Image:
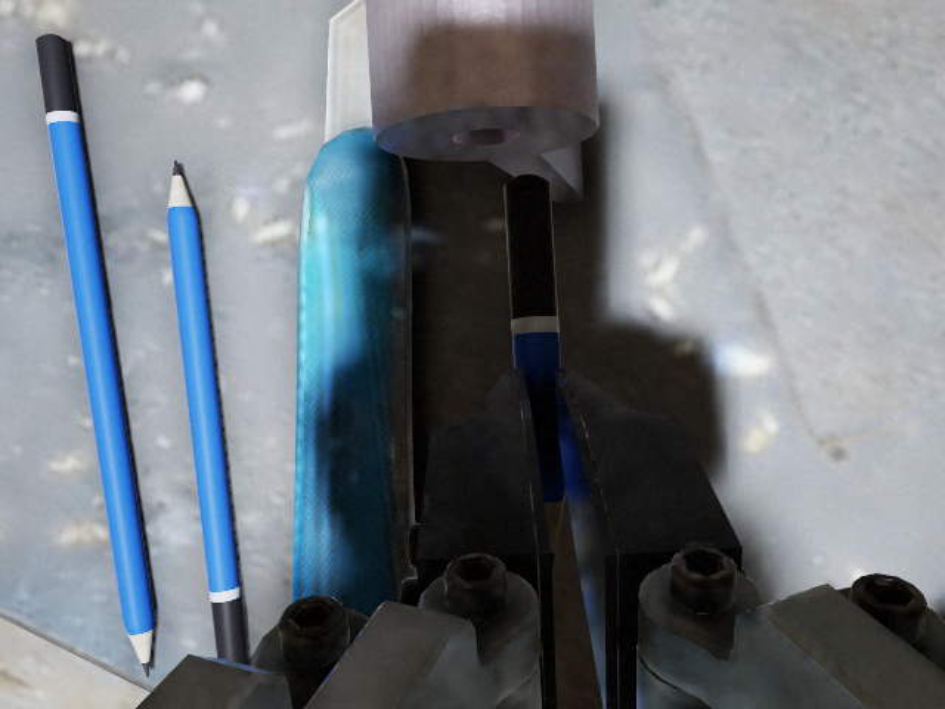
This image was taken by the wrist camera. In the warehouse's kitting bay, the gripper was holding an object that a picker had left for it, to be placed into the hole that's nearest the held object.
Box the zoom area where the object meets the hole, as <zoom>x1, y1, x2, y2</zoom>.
<zoom>390, 60, 680, 350</zoom>
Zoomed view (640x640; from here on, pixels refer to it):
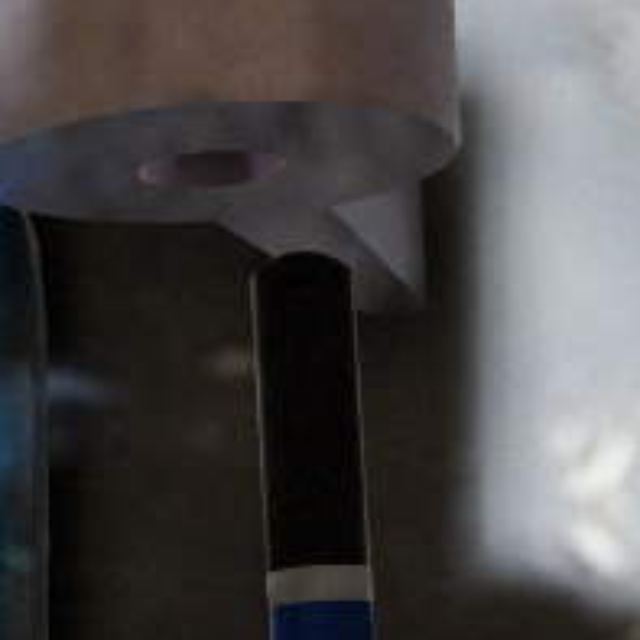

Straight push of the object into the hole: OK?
No. Tilt the object's tail end 6° away from the camera, pivoting on its leading end. Shift the object 6.2 mm left and 3.4 mm towards the camera. Then slide it straight in.

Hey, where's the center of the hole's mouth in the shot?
(211, 169)

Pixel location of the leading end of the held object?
(300, 255)

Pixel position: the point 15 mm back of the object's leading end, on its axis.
(312, 456)

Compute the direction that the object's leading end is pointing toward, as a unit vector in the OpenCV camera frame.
[-0.05, -1.00, 0.08]

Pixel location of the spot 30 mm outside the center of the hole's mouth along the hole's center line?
(234, 585)

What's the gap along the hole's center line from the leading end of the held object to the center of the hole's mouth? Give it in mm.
5.9 mm

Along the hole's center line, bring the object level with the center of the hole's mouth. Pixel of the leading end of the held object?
(296, 175)
